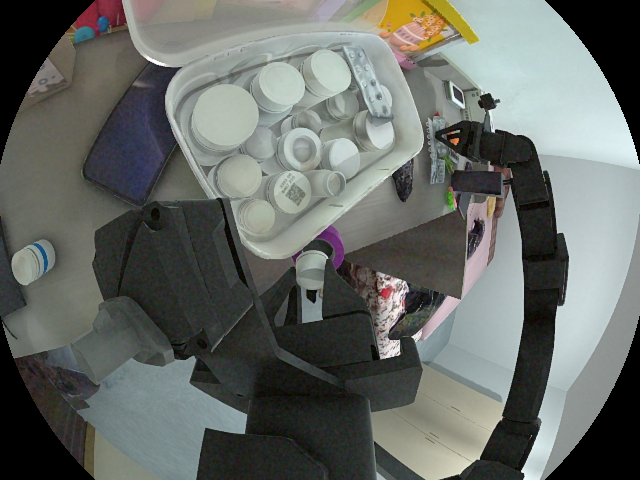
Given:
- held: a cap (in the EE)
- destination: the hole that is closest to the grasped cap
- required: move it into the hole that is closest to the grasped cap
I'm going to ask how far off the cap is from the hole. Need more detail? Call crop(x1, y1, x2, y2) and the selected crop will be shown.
crop(260, 220, 360, 320)
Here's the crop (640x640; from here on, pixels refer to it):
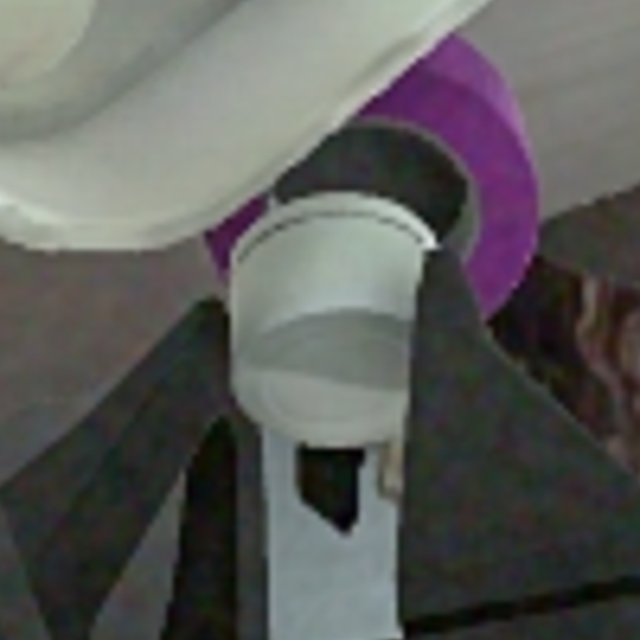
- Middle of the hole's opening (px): (371, 218)
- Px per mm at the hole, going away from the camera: 6.7

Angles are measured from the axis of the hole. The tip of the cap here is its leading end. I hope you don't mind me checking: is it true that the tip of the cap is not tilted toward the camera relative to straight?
No

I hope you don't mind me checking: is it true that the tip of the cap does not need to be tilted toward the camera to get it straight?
Yes
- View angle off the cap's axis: 46°
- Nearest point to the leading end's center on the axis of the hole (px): (371, 277)
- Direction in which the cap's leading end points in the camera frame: [-0.07, -0.65, 0.76]
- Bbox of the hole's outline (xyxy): [269, 125, 472, 306]
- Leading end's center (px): (335, 271)
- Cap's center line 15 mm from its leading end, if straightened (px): (333, 335)
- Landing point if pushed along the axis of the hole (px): (337, 212)
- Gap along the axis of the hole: 16.0 mm
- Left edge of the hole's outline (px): (269, 216)
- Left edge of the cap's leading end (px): (229, 274)
